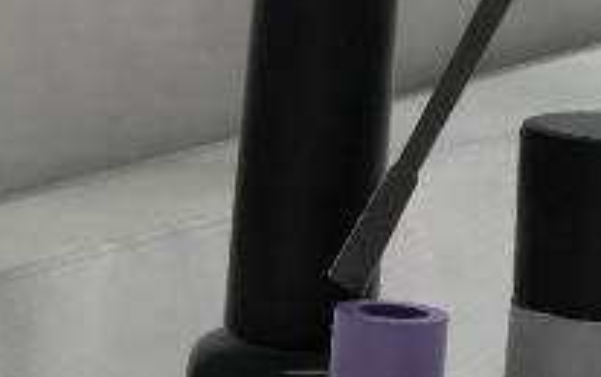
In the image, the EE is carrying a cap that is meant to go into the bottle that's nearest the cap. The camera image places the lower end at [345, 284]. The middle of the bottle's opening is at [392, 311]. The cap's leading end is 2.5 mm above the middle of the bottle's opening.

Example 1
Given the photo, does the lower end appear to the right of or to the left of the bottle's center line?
Left
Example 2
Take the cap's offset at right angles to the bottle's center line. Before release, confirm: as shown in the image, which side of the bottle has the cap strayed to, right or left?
Left
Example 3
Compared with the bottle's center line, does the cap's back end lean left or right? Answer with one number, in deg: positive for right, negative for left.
23
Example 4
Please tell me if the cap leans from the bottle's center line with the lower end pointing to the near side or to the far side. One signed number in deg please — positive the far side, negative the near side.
1
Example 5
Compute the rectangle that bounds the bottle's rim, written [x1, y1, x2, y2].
[355, 304, 428, 319]
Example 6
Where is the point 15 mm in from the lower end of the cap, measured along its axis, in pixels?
[417, 148]
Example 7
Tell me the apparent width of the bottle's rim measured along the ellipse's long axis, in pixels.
73
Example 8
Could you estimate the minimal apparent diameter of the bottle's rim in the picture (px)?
14
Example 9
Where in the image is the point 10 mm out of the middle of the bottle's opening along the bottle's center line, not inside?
[400, 210]
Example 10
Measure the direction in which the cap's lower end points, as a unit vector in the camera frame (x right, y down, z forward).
[-0.45, 0.86, 0.24]
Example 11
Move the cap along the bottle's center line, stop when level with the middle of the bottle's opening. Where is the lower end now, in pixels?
[343, 309]
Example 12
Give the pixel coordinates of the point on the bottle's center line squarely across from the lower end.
[394, 286]
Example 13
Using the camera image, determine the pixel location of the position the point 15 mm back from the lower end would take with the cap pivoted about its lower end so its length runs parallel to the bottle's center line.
[357, 131]
